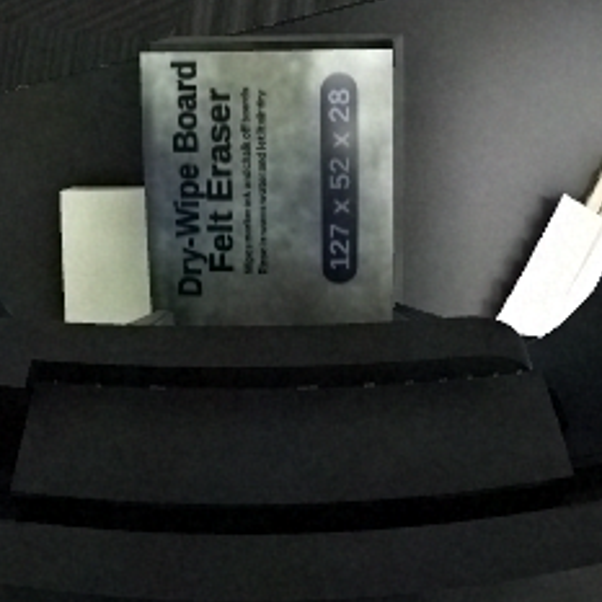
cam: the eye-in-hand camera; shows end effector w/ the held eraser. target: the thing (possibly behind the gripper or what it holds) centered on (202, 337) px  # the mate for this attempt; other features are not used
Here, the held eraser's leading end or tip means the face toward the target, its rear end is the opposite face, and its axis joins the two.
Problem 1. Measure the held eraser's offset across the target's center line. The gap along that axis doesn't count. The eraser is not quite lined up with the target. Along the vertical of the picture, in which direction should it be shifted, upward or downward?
Downward
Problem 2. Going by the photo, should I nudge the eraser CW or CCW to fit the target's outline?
Nudge it 2° CCW.
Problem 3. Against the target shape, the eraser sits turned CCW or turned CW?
CW
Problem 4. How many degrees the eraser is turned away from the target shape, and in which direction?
2° clockwise
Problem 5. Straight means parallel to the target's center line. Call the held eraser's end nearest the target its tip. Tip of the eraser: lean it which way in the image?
Right
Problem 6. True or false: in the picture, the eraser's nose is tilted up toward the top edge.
True
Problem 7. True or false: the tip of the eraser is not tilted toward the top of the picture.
False
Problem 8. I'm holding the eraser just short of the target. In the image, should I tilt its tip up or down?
Down
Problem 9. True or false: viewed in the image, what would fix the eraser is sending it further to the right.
False
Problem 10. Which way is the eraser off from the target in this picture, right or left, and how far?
Right, 24 mm
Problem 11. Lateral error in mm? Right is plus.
24 mm
